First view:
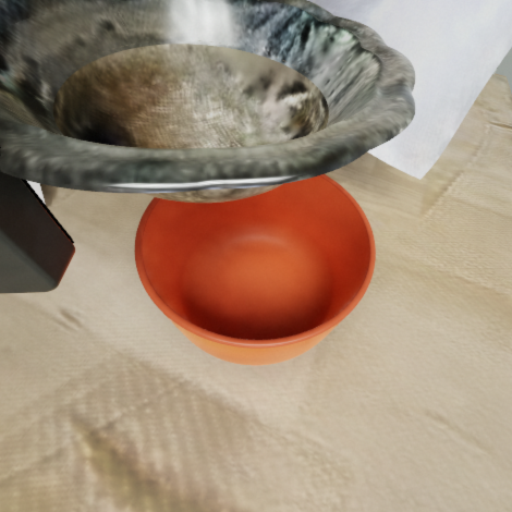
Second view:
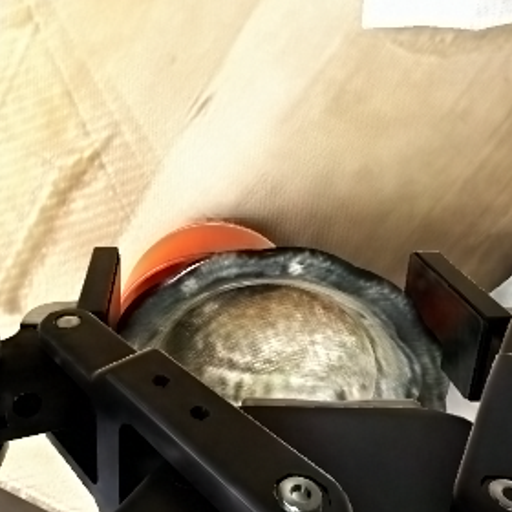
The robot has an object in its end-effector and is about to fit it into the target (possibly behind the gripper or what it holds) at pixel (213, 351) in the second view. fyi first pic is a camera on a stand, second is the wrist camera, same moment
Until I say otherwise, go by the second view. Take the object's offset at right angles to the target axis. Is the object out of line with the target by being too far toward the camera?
Yes

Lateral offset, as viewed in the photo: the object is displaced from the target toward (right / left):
Right

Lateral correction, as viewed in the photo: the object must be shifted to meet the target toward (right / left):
Left
